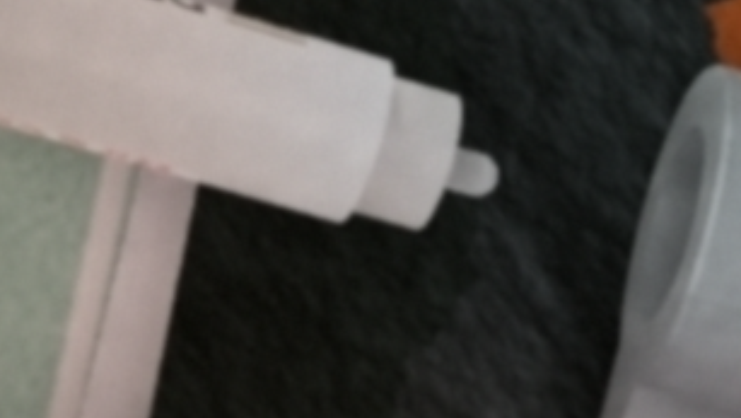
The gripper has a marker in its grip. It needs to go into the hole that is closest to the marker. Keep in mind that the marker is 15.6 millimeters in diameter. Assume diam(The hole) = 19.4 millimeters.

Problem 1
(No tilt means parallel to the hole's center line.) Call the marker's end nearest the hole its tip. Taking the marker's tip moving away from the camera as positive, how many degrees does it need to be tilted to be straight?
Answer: -6°
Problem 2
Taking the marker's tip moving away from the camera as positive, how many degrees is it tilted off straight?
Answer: 6°
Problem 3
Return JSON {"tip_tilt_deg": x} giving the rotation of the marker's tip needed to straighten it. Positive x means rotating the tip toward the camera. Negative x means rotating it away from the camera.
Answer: {"tip_tilt_deg": 6}
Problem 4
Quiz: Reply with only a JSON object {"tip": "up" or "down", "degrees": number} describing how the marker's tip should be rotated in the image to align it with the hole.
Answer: {"tip": "up", "degrees": 2}
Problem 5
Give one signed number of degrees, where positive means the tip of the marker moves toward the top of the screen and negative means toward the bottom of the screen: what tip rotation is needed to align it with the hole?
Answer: 2
